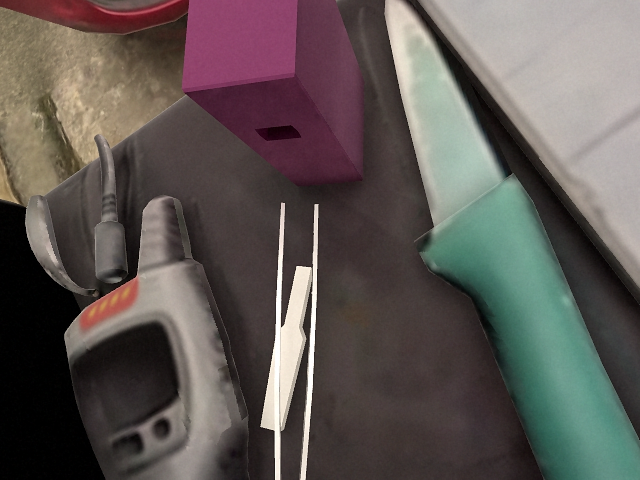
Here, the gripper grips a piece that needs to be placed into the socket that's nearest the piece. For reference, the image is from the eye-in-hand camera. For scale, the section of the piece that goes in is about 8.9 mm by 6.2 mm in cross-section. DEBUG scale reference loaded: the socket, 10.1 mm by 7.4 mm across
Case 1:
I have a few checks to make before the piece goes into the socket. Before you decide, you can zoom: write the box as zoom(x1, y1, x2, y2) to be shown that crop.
zoom(190, 60, 460, 330)
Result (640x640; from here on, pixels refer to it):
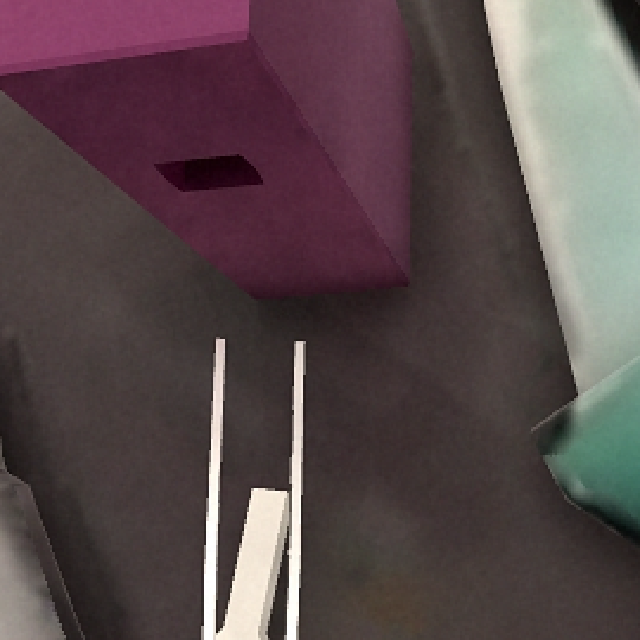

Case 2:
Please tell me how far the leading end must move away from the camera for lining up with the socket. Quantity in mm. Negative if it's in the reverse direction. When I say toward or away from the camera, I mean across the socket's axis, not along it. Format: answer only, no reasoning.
-0.2

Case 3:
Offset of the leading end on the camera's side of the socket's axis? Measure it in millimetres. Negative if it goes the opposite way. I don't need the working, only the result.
-0.2

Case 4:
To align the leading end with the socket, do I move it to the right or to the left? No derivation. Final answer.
Left

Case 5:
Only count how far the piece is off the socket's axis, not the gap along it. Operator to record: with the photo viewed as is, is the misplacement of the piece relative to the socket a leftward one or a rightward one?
Rightward

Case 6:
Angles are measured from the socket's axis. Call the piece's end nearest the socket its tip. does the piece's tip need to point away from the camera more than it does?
no

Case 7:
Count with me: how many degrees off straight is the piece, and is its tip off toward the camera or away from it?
14 degrees, away from the camera.

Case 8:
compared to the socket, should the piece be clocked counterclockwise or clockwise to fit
counterclockwise

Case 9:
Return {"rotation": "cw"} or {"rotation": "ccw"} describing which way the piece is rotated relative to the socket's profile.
{"rotation": "cw"}
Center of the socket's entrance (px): (210, 174)
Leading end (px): (260, 342)
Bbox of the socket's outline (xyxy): [149, 154, 267, 192]
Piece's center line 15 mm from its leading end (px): (255, 482)
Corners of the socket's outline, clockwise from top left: (149, 164), (243, 154), (267, 183), (179, 192)
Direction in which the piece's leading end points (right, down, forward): [0.01, -0.92, 0.38]
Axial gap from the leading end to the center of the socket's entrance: 17.6 mm
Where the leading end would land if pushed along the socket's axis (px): (266, 178)
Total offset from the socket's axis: 5.8 mm
